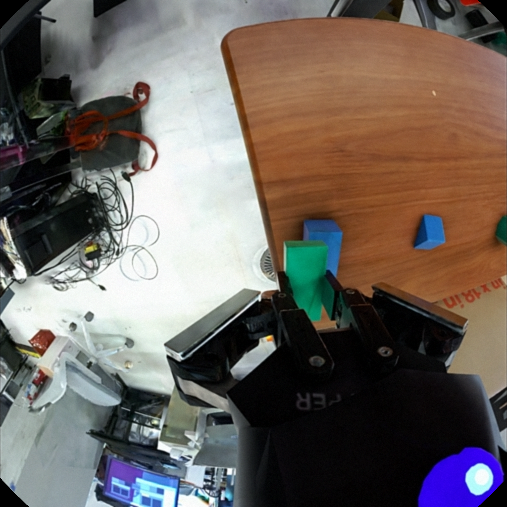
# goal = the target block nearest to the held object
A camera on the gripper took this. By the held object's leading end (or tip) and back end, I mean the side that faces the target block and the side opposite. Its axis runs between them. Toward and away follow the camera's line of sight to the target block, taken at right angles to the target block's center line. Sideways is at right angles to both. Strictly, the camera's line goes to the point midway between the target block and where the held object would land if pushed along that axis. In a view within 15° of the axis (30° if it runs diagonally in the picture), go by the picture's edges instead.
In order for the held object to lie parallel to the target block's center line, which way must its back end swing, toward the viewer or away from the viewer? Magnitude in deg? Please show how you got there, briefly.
If it were straight, the held object would be seen about 36° from end-on
It's seen about 28° from end-on
Its back end leans 36 - 28 = 8° toward the viewer, so its leading end points away from the viewer
=> away, 8 degrees

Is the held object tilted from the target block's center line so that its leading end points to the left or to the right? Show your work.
Leading end at (301, 278)
10 mm back along its center line: (304, 284)
If it were straight, that would be at (303, 286)
The difference has a component of 1.2 px to the right
At about 1.39 px/mm, that's 1.2 / 1.39 = 0.9 mm
Its back end leans asin(0.9 / 10) = 5° that way, so its leading end points to the left
=> left

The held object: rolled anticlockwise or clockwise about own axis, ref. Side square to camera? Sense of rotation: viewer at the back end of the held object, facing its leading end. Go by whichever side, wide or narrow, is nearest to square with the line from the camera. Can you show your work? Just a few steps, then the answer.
Across its leading end, its midline runs from (283, 279) to (319, 277)
Square to the camera, that would run from (284, 285) to (318, 271)
So it's rolled about 22° clockwise
=> clockwise

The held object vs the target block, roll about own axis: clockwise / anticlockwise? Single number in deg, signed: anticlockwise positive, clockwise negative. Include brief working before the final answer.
Across its leading end, its midline runs from (283, 279) to (319, 277)
Matched to the target block, that would run from (283, 279) to (319, 277)
So it's rolled about 0°
=> 0

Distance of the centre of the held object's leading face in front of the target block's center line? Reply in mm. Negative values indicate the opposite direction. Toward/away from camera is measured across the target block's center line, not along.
+12.9
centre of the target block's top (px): (323, 263)
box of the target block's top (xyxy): [304, 231, 343, 290]
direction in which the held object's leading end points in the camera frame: [0.01, -0.34, 0.94]
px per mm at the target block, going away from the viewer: 0.9
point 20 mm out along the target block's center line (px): (328, 275)
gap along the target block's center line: 30.0 mm
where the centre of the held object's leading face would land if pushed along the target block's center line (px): (297, 258)
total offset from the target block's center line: 24.2 mm
